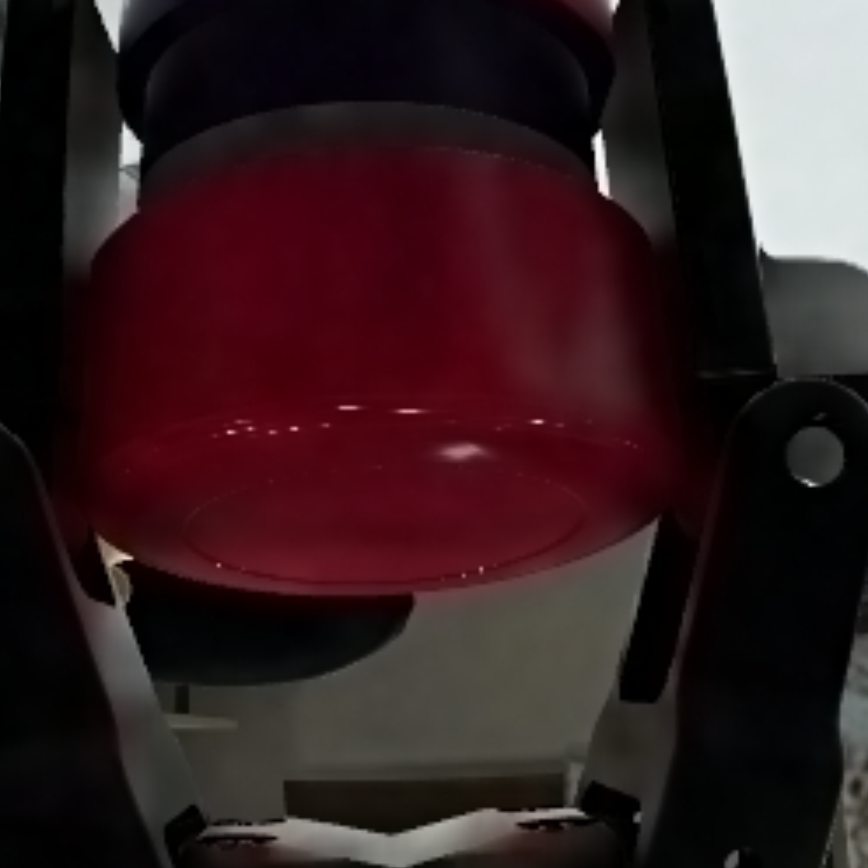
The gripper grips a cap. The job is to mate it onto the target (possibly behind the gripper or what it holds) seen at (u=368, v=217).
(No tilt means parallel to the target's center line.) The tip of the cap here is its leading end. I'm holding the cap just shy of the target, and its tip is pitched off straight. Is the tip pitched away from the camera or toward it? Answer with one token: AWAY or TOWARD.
AWAY
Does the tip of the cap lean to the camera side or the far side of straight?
It leans to the far side, by 6°.
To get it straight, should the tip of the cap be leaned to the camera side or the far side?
Lean it 6° to the camera side.
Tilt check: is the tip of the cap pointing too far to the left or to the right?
left
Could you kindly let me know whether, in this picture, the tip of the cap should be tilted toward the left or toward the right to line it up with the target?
The tip should be tilted toward the right.
